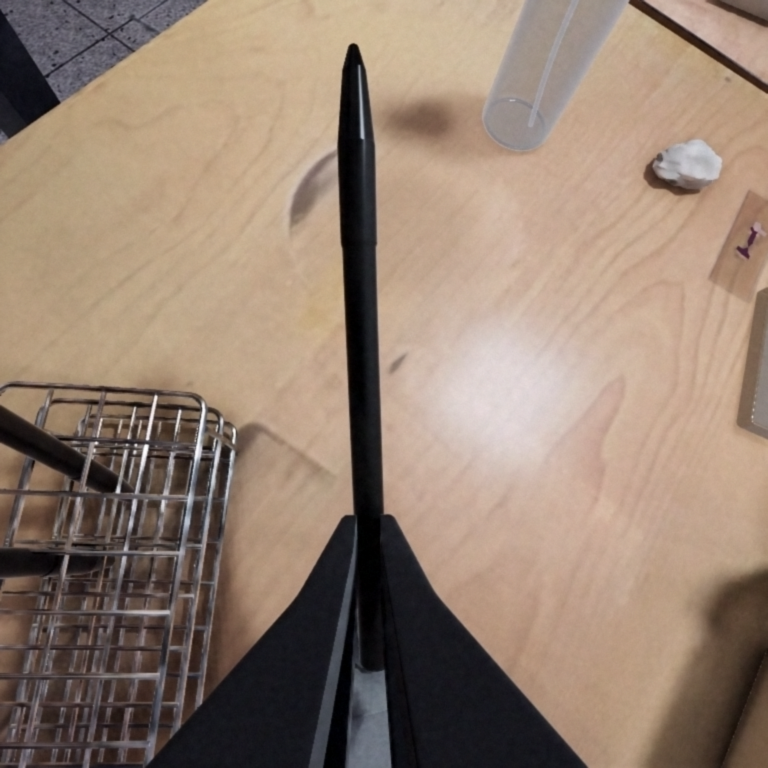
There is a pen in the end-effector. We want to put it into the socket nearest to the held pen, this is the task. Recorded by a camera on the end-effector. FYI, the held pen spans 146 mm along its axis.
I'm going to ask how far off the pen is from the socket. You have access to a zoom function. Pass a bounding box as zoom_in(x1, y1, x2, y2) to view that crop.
zoom_in(260, 540, 480, 760)
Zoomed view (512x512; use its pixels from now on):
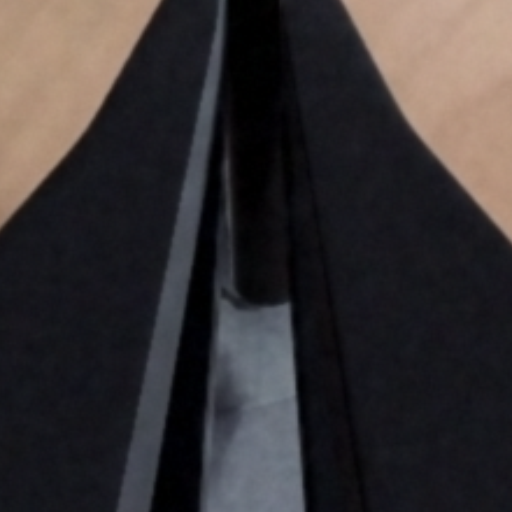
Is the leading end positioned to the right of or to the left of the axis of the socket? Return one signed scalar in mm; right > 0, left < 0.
1
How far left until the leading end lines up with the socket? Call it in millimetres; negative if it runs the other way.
1
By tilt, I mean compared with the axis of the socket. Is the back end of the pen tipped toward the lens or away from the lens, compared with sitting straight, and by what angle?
Away from the lens, 3°
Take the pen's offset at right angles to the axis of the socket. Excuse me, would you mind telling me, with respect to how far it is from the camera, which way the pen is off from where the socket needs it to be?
Too near the camera
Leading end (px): [265, 281]
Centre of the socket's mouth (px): [259, 261]
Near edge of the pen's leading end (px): [258, 308]
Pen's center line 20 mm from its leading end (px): [260, 120]
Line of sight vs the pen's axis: 49°
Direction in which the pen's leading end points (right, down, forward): [0.02, 0.99, 0.16]
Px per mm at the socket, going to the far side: 7.0
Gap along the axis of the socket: 2 mm
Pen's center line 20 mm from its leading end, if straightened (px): [299, 134]
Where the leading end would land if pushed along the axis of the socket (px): [262, 295]
